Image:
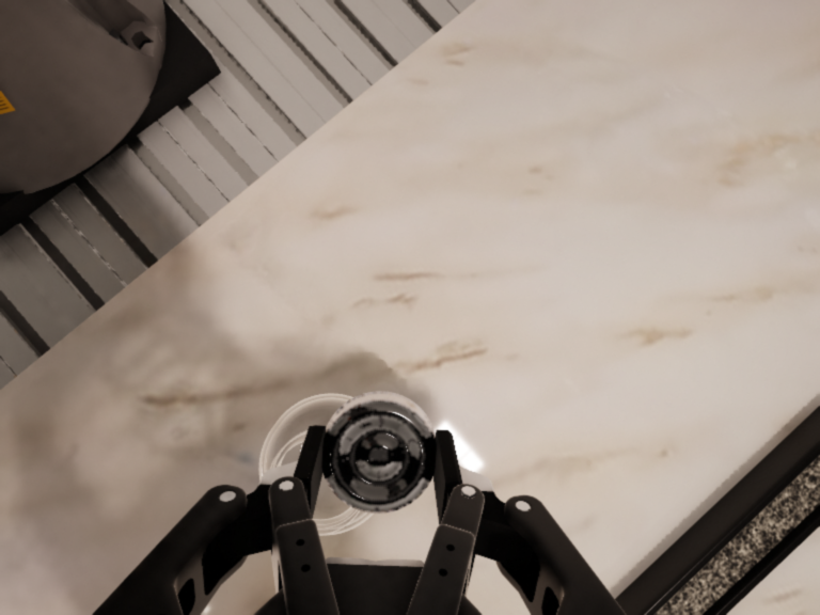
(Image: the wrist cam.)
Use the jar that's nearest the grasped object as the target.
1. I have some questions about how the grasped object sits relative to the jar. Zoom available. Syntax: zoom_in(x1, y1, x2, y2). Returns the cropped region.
zoom_in(220, 275, 560, 615)
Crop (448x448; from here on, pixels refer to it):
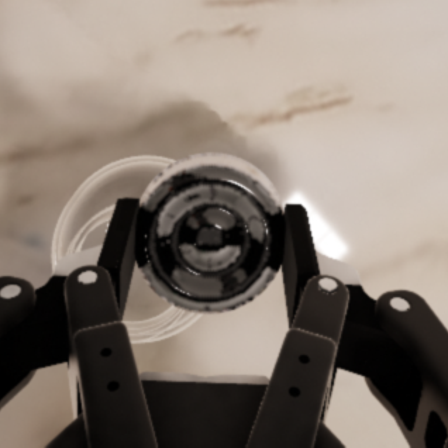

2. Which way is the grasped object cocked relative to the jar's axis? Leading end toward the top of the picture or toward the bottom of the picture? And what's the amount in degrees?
9° up

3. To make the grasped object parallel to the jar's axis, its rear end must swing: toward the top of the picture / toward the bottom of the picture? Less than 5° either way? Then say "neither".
Up

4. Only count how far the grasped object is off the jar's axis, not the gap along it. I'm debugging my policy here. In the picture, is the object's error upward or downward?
Upward

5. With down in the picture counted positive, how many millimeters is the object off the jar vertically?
-19.2 mm

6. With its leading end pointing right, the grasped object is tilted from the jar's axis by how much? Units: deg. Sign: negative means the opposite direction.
0

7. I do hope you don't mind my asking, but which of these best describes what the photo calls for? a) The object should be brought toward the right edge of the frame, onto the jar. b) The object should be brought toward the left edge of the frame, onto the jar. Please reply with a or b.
b

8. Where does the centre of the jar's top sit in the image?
(128, 276)

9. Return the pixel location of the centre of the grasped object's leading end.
(210, 225)

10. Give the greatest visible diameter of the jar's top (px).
138

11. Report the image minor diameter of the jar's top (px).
129

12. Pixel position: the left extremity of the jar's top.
(61, 277)

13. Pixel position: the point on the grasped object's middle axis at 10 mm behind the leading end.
(210, 236)

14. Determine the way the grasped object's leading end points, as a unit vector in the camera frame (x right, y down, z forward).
[-0.06, -0.05, 1.00]

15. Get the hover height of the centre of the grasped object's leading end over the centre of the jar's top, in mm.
8.3

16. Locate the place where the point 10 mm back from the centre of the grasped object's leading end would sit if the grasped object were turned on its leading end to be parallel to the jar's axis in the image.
(210, 231)

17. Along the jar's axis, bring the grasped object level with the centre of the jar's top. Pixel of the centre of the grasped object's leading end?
(210, 221)
